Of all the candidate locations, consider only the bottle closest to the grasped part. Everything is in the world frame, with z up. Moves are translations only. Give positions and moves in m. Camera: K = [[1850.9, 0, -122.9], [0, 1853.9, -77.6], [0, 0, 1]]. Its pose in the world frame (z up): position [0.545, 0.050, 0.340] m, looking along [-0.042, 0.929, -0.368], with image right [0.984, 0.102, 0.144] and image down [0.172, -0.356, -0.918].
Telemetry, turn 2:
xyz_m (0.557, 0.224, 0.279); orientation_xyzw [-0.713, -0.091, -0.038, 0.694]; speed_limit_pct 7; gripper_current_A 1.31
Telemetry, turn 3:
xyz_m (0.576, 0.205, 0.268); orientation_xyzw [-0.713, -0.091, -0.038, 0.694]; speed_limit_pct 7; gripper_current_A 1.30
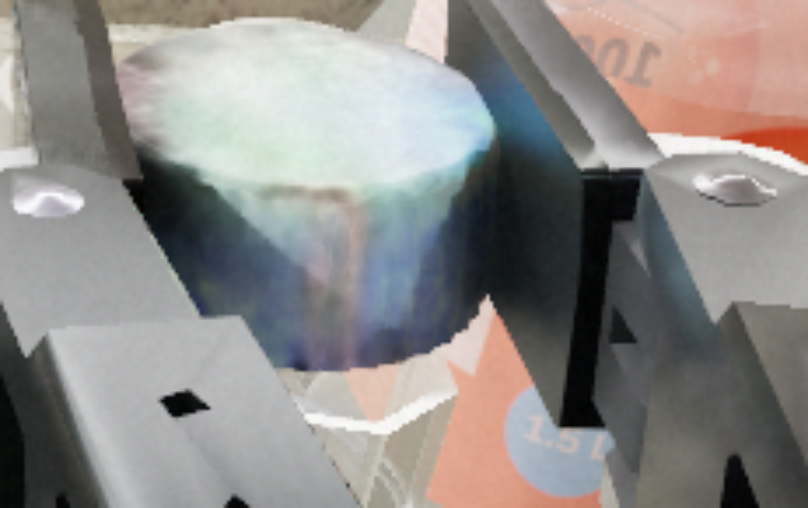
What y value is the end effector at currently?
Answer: 0.205
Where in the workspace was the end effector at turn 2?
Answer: (0.557, 0.224, 0.279)
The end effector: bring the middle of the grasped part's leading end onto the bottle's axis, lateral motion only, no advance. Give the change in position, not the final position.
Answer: (0.002, -0.002, 0.000)
